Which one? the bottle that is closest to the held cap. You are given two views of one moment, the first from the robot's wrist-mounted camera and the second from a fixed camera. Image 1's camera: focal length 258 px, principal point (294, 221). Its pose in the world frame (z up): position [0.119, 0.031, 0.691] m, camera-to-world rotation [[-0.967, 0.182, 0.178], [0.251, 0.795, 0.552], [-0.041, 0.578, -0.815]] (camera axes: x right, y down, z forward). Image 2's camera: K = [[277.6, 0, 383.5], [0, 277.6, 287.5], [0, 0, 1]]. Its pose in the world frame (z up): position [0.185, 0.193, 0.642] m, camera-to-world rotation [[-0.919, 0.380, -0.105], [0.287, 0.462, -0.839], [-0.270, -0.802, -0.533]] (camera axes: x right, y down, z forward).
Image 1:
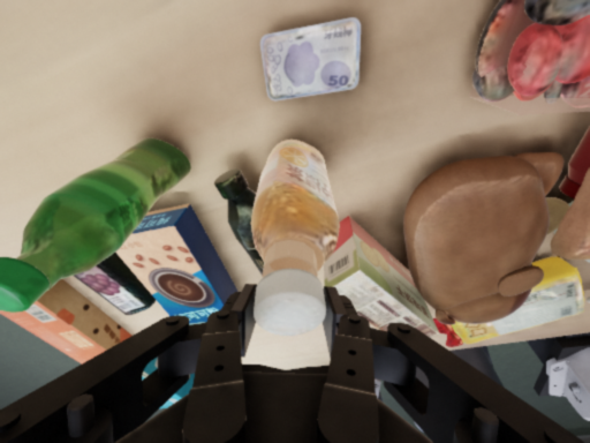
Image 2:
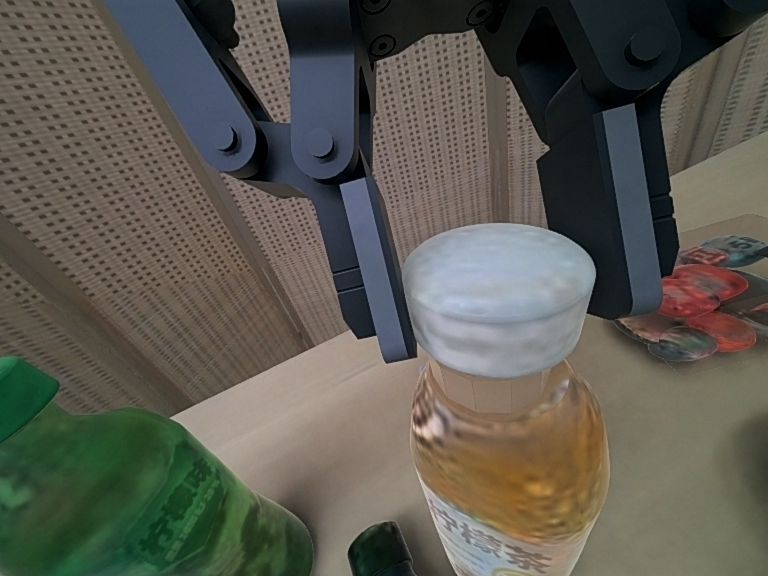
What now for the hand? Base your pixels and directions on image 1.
Swing the held cap's rear end 5° left, pivoting on its leading end. Move the held cap 3.5 mm toward the camera. Then guide it straight on.
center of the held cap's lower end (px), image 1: (289, 291)
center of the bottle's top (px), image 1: (289, 275)
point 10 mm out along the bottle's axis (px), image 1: (288, 288)
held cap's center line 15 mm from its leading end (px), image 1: (290, 313)
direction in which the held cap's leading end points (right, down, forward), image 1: [-0.04, -0.59, 0.81]
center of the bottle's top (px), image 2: (483, 331)
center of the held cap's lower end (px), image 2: (486, 315)
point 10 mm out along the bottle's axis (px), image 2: (480, 303)
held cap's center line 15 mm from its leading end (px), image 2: (487, 264)
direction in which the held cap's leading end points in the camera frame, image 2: [0.19, 0.81, 0.55]
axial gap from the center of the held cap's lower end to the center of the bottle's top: 8.7 mm
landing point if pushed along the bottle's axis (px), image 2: (489, 339)
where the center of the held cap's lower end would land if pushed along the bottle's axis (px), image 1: (290, 279)
